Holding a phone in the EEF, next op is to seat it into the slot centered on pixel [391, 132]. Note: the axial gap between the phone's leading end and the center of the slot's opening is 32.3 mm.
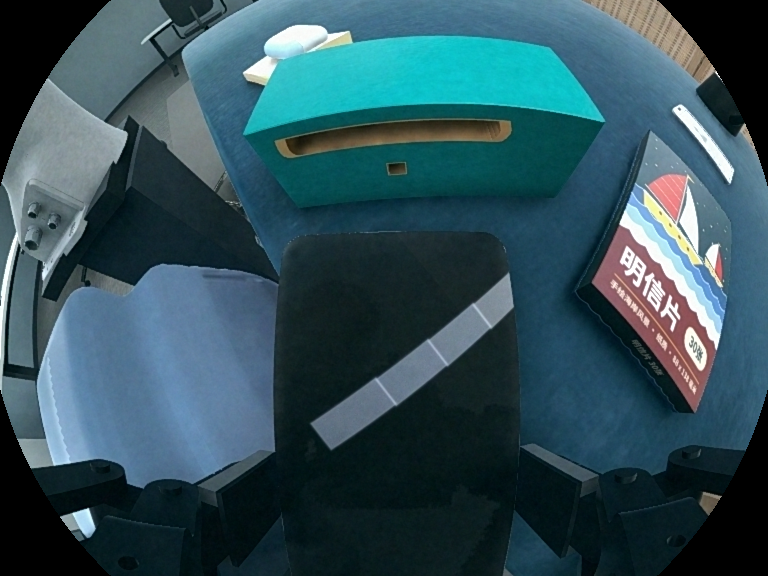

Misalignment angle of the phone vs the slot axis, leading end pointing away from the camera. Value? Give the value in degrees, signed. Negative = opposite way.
1

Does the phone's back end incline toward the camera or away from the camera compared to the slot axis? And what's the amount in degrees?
Toward, 1°
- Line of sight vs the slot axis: 42°
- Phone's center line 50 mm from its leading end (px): (397, 394)
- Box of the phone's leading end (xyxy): [296, 228, 489, 242]
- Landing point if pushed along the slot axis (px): (392, 161)

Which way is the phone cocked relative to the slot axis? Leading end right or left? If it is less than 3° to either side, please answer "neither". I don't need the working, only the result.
neither

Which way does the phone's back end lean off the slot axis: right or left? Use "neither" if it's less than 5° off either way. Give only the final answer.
neither

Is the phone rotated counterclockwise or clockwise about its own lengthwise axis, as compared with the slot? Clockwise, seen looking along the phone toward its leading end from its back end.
Clockwise

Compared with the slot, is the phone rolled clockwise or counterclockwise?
Clockwise

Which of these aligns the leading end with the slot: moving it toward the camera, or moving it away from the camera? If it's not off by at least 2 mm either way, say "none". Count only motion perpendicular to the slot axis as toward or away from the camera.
Toward

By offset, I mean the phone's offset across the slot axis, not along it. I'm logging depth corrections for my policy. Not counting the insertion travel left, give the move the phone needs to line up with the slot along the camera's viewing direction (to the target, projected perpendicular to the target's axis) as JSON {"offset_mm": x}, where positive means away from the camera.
{"offset_mm": -15.1}
